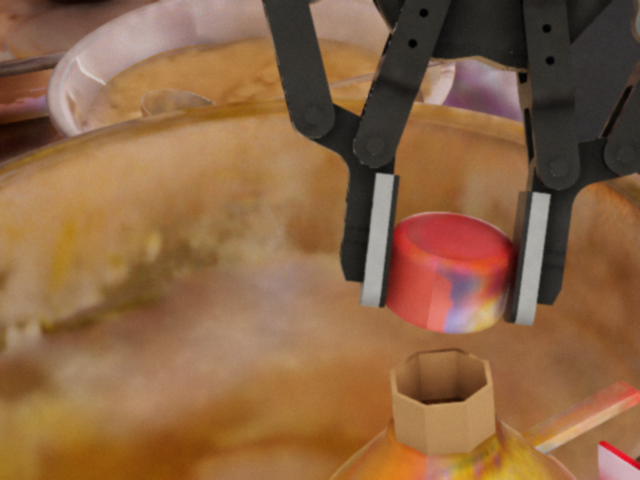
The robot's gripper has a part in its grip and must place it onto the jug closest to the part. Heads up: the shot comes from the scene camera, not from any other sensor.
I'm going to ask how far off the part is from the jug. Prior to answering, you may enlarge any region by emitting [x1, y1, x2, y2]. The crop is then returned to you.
[280, 190, 550, 460]
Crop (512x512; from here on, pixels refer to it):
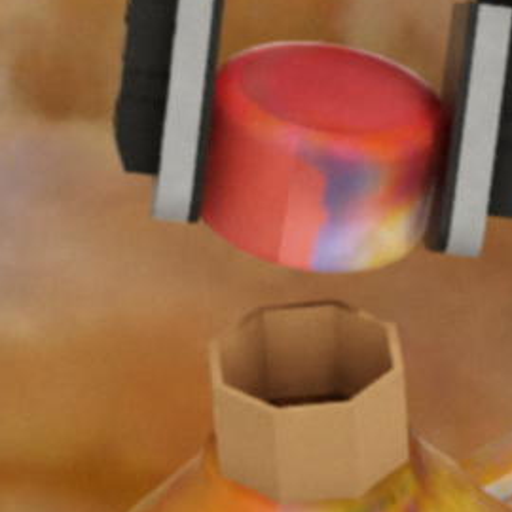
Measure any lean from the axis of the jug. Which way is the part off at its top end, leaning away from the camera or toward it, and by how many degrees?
Away from the camera, 4°
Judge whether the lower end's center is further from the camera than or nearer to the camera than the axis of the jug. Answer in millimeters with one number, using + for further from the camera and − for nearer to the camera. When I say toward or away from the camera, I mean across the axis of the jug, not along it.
23.9
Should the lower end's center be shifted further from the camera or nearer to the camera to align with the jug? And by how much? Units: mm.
nearer, 23.9 mm
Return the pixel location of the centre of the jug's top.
(304, 354)
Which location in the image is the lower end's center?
(308, 216)
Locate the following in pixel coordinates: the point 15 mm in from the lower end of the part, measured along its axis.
(322, 130)
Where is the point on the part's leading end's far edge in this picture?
(303, 160)
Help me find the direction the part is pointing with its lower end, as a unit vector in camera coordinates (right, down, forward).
[-0.12, 0.88, 0.46]
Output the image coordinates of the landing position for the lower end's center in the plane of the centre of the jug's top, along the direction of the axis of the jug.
(311, 264)
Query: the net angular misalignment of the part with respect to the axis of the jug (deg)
12°
